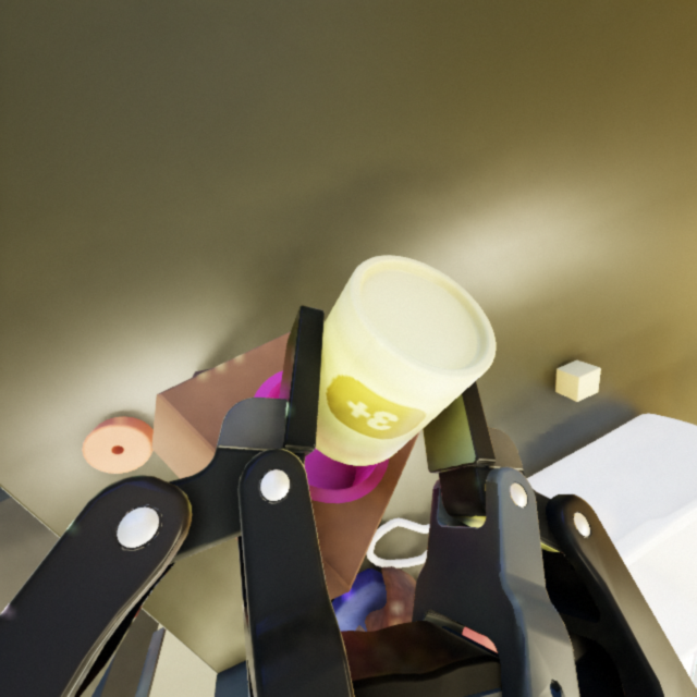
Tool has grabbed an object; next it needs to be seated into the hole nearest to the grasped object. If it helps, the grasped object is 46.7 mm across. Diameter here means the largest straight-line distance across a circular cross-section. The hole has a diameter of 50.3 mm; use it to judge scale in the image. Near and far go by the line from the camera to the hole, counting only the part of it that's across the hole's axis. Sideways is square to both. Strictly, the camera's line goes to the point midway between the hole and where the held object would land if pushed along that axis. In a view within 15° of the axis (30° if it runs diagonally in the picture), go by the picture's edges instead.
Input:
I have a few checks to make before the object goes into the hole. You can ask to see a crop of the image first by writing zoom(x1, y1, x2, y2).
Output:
zoom(130, 210, 450, 530)
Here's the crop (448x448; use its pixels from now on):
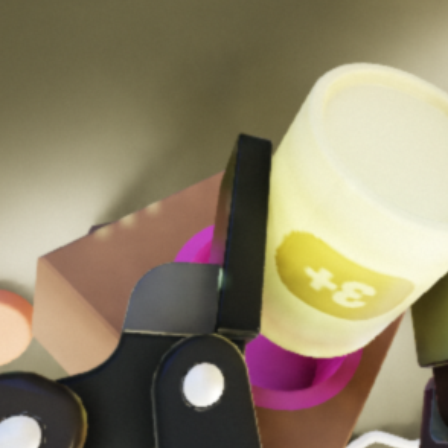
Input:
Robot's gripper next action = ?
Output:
Swing the object's back end 14° to the far side, pivoting on its leading end. Shift the object 3.1 mm left and 2.5 mm to the near side. Then slide it straight in.
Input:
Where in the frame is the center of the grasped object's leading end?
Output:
x=314, y=263
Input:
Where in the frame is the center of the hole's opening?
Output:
x=274, y=297
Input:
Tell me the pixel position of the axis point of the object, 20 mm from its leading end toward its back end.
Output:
x=345, y=224
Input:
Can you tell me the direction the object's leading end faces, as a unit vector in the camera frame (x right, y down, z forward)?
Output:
[-0.33, 0.57, 0.75]
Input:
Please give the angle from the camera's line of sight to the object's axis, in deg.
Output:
34°
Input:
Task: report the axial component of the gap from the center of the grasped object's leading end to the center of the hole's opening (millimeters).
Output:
17.2 mm
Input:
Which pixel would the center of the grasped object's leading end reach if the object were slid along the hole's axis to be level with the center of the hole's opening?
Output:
x=287, y=299
